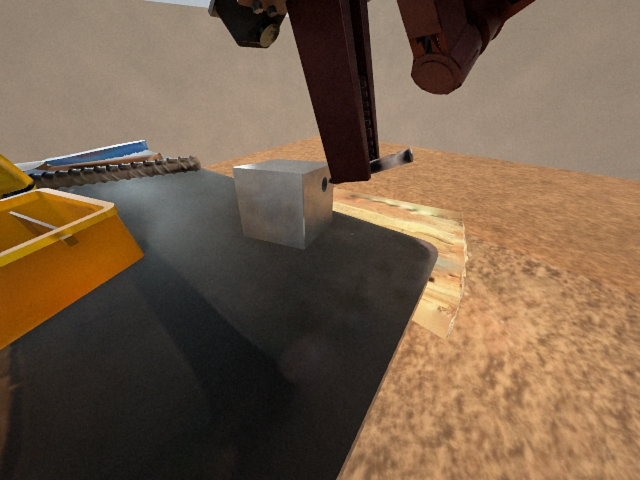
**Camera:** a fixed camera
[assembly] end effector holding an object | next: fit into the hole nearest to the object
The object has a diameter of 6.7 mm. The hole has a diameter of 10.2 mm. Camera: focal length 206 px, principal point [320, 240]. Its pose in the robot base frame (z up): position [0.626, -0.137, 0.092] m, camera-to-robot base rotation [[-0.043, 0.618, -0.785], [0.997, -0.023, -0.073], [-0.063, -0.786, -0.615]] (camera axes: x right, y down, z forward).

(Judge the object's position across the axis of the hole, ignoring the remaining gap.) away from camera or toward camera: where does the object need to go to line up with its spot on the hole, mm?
away from camera, 6.3 mm
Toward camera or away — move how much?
6.3 mm away from the camera.
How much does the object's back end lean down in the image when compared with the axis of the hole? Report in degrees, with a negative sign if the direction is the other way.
-18
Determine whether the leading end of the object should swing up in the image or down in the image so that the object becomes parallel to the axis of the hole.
up
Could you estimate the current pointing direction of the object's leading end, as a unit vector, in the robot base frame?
[-0.43, -0.80, -0.41]
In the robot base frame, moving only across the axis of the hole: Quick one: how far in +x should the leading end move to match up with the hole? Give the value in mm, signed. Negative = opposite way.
-4.5
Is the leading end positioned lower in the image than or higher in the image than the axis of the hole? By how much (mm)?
higher, 2.2 mm
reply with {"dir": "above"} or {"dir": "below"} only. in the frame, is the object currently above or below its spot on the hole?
{"dir": "above"}
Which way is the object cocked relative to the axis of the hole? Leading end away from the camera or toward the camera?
away
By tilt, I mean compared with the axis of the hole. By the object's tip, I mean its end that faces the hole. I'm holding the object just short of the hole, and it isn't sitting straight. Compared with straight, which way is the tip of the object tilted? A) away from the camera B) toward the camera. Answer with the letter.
A
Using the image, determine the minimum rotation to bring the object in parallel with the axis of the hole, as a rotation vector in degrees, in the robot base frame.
[-23, 8, 8]
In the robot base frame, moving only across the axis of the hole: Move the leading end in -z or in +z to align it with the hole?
-z
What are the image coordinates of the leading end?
[328, 181]
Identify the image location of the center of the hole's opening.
[324, 184]
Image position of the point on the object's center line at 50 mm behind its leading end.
[408, 155]
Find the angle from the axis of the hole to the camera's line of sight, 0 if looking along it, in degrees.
69°
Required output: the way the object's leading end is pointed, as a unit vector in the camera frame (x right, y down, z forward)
[-0.76, 0.07, 0.65]
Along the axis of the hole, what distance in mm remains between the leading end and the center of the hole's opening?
4.9 mm
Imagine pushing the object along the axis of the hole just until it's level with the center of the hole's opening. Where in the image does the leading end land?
[321, 181]
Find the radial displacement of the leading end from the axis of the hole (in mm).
6.6 mm
